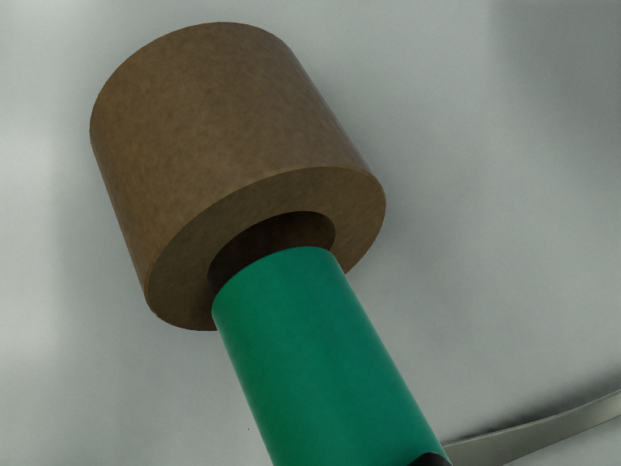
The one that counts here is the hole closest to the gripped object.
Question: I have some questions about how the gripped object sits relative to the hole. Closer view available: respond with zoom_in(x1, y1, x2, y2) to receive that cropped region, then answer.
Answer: zoom_in(50, 86, 430, 466)
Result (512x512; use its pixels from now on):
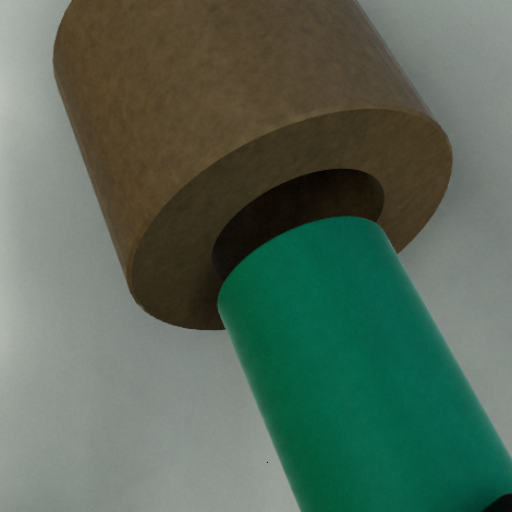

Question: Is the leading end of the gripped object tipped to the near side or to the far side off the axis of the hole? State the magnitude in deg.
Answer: 0°

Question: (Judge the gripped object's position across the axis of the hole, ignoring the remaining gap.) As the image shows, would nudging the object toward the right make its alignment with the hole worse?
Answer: No

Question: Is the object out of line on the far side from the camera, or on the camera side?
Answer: On the far side from the camera, 2.1 mm.

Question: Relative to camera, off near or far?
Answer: Far

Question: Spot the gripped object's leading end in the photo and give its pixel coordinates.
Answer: (303, 273)

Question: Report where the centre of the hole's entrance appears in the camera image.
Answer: (300, 231)

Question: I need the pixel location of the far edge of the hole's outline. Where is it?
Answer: (318, 270)

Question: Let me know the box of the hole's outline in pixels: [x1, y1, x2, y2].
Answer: [211, 168, 384, 287]

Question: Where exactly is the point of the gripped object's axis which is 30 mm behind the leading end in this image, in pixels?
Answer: (388, 447)

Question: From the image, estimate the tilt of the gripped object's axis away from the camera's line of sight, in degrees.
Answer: 62°

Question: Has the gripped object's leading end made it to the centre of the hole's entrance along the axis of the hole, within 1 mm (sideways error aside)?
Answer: No

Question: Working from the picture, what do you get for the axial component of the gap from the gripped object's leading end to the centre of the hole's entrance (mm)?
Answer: 5.6 mm

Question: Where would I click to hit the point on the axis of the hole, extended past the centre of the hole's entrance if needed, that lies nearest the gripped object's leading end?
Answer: (314, 260)

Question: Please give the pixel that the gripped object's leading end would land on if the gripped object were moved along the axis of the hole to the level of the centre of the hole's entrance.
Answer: (289, 245)
